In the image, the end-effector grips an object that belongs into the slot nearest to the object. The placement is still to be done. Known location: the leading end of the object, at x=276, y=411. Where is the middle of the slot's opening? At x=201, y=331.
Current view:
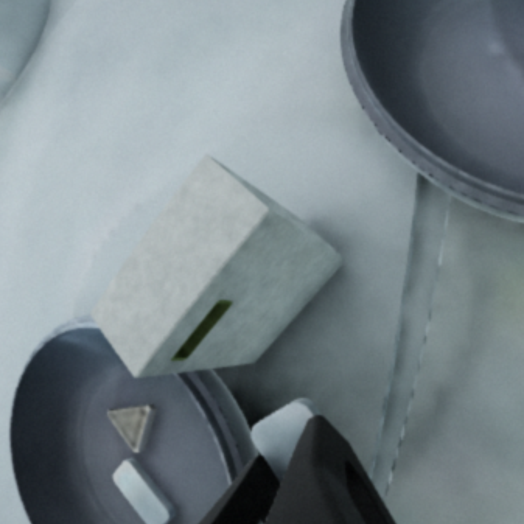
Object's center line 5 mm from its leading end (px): x=285, y=427
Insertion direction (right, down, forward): [-0.67, -0.67, 0.31]
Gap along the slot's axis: 29.9 mm
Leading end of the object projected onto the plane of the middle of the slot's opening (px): x=207, y=334
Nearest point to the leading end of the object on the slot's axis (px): x=272, y=411
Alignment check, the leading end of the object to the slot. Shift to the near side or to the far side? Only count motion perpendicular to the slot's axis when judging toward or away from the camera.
Near side
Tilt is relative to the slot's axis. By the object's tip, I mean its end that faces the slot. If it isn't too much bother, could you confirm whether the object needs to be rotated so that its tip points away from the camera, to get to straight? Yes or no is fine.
Yes
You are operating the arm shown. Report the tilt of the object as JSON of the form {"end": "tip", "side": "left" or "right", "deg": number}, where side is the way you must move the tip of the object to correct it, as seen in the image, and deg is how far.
{"end": "tip", "side": "left", "deg": 10.5}
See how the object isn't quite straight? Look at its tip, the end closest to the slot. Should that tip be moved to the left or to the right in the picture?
Left
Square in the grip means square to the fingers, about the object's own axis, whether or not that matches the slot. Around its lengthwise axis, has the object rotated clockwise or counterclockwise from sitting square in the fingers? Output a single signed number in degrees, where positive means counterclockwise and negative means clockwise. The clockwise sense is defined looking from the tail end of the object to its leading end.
+1.3
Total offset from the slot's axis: 4.7 mm
